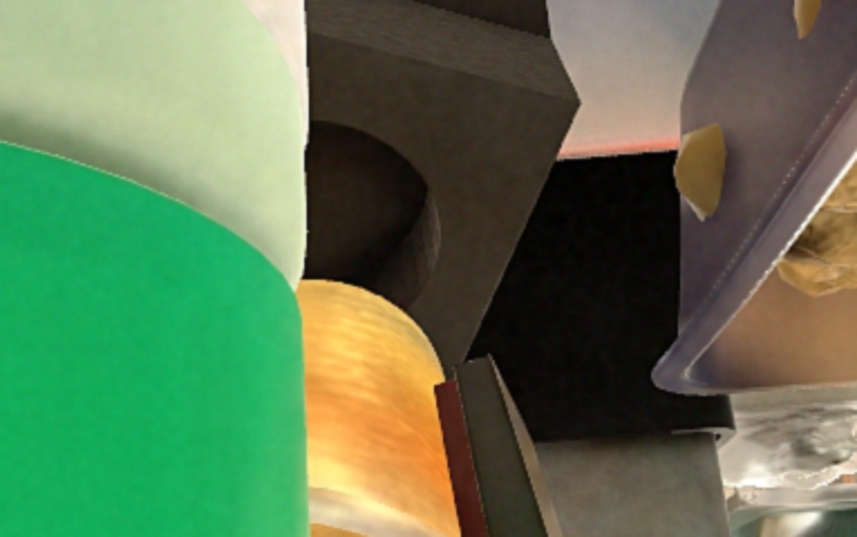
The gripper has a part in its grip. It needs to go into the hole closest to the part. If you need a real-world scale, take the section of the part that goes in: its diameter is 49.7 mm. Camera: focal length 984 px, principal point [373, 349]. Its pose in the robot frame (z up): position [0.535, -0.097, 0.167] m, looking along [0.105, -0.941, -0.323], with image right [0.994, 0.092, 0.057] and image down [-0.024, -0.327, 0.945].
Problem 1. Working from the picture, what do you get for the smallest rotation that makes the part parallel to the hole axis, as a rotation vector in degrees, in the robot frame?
[11, 4, -2]
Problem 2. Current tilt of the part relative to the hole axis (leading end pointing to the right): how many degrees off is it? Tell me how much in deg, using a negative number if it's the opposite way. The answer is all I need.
4
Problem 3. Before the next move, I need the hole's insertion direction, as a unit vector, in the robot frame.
[0.05, -0.51, -0.86]
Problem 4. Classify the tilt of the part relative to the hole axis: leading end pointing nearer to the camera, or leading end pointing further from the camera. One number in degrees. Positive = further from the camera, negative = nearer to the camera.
12
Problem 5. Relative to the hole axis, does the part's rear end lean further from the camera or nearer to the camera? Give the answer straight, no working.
nearer
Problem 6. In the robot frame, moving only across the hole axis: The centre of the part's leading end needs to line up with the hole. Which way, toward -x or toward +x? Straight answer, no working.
-x
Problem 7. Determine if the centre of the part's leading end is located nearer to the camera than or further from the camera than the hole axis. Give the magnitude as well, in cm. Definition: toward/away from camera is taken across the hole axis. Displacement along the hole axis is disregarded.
further, 0.48 cm
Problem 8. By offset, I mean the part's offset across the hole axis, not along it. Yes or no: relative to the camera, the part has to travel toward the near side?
Yes
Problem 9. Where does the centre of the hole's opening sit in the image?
[305, 243]
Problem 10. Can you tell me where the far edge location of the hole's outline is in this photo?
[306, 347]
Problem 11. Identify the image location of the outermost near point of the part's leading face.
[317, 276]
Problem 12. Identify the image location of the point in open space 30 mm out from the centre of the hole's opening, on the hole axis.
[305, 335]
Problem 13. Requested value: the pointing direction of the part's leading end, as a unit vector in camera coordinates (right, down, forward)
[0.01, -0.47, 0.88]
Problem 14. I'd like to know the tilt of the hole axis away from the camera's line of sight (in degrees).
34 deg
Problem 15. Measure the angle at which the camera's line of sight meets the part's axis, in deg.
31 deg
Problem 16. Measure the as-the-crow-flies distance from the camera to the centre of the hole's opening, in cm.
20.4 cm
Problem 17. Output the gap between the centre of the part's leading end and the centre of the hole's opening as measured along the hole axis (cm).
4.04 cm
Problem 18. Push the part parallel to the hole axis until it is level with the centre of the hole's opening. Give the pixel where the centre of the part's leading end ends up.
[314, 262]
